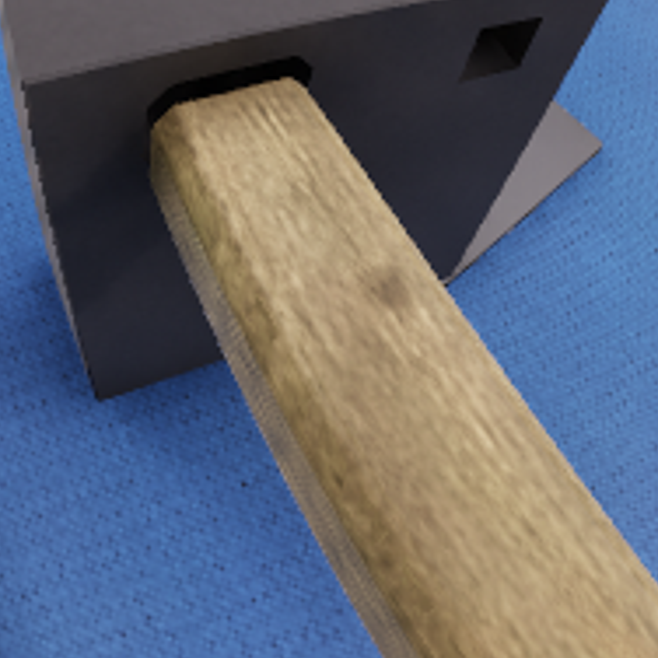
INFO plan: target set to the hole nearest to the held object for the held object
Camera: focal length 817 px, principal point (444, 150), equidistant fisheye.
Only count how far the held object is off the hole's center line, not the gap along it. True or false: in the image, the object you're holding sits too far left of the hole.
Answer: True
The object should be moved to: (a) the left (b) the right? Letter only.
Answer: b
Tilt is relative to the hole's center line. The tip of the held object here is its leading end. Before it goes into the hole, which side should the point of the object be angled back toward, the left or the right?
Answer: It should be angled back toward the right.
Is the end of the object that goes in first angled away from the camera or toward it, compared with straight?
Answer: away
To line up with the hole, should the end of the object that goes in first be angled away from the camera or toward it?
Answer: toward
